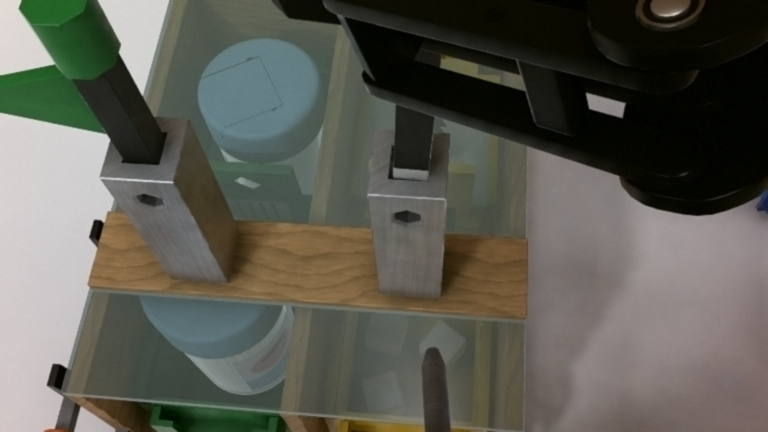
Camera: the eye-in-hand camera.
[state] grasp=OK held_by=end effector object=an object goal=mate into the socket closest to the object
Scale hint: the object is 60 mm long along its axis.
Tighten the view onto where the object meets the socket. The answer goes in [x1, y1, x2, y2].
[270, 42, 660, 432]
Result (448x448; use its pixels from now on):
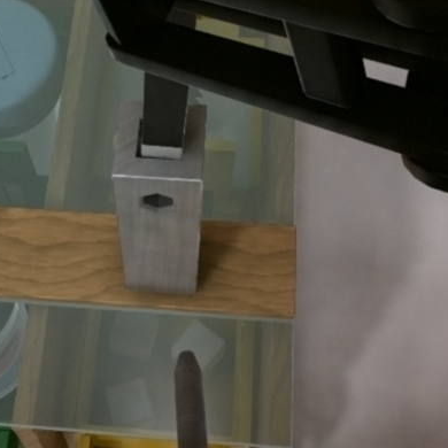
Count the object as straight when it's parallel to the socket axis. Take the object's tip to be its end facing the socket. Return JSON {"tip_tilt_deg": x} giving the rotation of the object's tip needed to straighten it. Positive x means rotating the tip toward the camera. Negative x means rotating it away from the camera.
{"tip_tilt_deg": 18}
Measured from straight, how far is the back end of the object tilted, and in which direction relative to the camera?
18°, toward the camera
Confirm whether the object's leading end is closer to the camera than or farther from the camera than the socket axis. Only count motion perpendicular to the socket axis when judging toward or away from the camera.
farther
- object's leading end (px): (186, 354)
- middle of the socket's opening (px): (157, 202)
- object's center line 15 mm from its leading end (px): (190, 414)
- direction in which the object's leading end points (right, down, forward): [-0.01, -0.70, 0.71]
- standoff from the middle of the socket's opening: 35 mm
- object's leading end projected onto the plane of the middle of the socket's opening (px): (196, 209)
